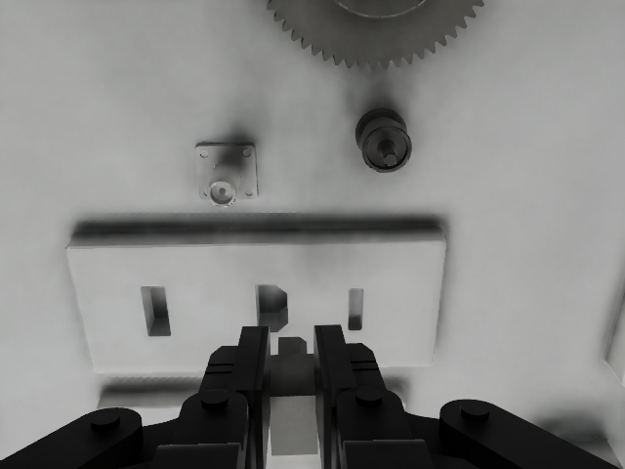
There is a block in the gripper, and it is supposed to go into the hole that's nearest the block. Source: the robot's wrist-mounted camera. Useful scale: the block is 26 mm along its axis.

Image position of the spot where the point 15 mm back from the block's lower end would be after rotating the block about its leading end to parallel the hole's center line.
x=293, y=395
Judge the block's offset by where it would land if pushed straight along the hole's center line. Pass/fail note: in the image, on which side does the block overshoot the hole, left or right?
Right
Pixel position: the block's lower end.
x=293, y=359
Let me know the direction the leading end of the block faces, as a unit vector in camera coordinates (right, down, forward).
[-0.03, -0.49, 0.87]
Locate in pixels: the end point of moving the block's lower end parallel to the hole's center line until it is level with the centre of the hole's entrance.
x=293, y=313
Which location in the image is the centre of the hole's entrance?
x=272, y=309
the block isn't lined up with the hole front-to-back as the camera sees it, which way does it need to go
forward, toward the camera
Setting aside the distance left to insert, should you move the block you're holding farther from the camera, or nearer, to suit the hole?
Nearer
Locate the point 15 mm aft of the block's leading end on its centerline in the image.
x=293, y=396
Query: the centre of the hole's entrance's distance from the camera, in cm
20.0 cm
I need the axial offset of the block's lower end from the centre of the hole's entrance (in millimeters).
23
